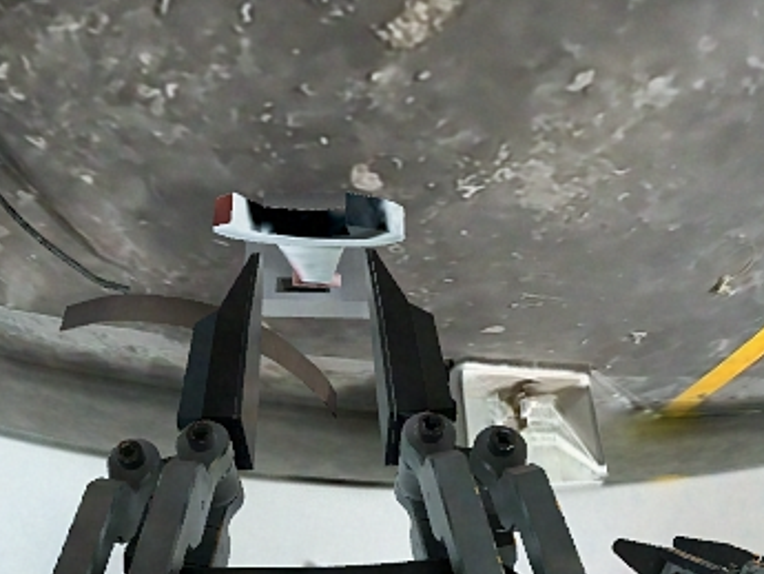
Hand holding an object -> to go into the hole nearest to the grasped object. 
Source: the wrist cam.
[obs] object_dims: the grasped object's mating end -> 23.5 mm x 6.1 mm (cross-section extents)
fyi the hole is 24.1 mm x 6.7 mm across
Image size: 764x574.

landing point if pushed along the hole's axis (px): (317, 282)
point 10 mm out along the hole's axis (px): (301, 280)
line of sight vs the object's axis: 3°

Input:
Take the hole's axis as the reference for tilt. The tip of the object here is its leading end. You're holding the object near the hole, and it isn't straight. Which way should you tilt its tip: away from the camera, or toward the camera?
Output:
toward

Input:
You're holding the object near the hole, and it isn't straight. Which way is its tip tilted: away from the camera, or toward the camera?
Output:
away
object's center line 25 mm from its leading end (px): (316, 278)
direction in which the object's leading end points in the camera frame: [0.04, 0.17, 0.98]

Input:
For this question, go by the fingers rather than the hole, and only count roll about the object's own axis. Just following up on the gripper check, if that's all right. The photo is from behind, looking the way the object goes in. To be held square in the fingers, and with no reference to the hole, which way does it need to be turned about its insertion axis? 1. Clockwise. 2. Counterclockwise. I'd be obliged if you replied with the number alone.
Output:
2

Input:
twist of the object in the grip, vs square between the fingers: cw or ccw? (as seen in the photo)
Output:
cw
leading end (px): (316, 280)

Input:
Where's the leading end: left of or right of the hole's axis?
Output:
right

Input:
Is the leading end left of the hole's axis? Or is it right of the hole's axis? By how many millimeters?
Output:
7 mm right

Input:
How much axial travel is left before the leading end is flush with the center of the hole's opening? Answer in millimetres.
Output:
Unclear at this size: probably 0 to 26 mm. A closer look would settle it.
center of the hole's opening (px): (303, 285)
